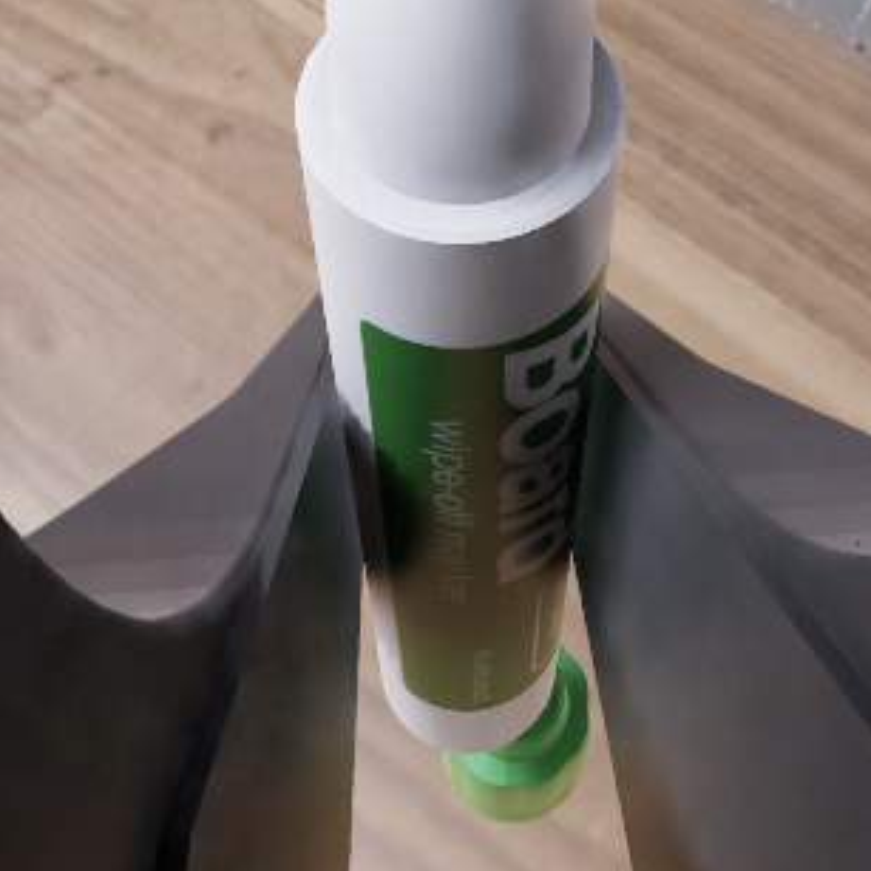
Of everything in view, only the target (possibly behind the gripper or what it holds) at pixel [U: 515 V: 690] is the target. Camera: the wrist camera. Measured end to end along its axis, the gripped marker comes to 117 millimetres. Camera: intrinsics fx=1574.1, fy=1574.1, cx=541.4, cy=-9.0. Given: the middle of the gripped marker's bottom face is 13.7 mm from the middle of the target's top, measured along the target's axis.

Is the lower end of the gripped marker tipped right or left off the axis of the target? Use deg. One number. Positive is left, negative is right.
1

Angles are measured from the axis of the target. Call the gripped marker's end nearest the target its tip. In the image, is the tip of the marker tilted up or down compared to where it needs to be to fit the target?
down

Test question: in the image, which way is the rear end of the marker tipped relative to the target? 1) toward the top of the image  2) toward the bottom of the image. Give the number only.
1

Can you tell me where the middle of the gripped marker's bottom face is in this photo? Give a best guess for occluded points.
(469, 661)

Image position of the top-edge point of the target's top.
(516, 637)

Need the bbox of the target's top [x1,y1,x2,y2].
[466, 638, 565, 745]

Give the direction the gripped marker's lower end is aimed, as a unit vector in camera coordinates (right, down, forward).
[-0.03, 0.65, 0.76]

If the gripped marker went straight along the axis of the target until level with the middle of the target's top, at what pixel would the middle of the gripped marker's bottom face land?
(471, 693)

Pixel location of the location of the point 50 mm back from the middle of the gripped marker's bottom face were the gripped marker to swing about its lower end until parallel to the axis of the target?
(456, 495)
